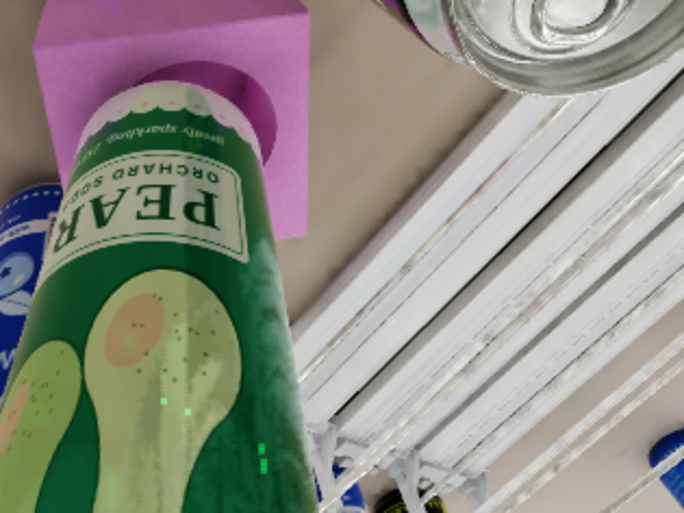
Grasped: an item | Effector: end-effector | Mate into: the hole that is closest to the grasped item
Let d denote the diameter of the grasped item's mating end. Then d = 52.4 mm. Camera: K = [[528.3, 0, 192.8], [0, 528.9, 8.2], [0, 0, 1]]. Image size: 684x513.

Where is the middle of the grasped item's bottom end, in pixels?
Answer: (170,145)

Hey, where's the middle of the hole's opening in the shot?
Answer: (192,138)

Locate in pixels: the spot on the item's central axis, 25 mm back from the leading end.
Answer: (166,209)

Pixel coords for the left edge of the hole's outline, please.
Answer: (106,158)

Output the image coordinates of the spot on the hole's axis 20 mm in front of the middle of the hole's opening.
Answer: (203,181)

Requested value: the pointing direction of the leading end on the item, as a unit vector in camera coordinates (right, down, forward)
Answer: [0.00, -0.43, 0.90]

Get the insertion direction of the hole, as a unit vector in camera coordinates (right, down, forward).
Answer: [-0.15, -0.37, 0.92]

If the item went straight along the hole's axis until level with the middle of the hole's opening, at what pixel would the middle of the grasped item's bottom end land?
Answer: (168,132)

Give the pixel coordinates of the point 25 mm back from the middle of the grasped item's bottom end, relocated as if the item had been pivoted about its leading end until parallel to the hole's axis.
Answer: (180,204)

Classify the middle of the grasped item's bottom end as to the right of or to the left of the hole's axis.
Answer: Left

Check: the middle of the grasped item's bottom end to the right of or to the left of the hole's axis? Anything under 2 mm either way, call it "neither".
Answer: Left

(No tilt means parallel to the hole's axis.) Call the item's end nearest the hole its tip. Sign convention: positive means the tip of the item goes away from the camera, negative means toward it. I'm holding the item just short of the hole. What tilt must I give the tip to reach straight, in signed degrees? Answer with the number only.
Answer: 2

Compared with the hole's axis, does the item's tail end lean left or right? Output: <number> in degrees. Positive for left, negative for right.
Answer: 9

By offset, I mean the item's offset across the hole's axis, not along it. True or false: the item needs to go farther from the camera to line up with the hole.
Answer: True

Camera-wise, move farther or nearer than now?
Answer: Farther
